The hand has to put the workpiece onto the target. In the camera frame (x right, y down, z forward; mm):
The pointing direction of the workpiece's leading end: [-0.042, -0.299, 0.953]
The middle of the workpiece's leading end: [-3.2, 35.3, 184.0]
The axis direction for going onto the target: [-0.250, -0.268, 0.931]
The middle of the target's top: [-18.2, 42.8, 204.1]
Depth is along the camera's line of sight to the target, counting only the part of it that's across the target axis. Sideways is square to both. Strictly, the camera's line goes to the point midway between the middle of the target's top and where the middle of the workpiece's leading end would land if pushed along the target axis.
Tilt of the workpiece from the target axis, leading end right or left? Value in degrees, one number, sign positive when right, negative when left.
+11.8
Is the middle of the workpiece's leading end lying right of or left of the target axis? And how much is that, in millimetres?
14.0 mm right
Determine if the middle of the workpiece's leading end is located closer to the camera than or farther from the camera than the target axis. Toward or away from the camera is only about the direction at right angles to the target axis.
closer
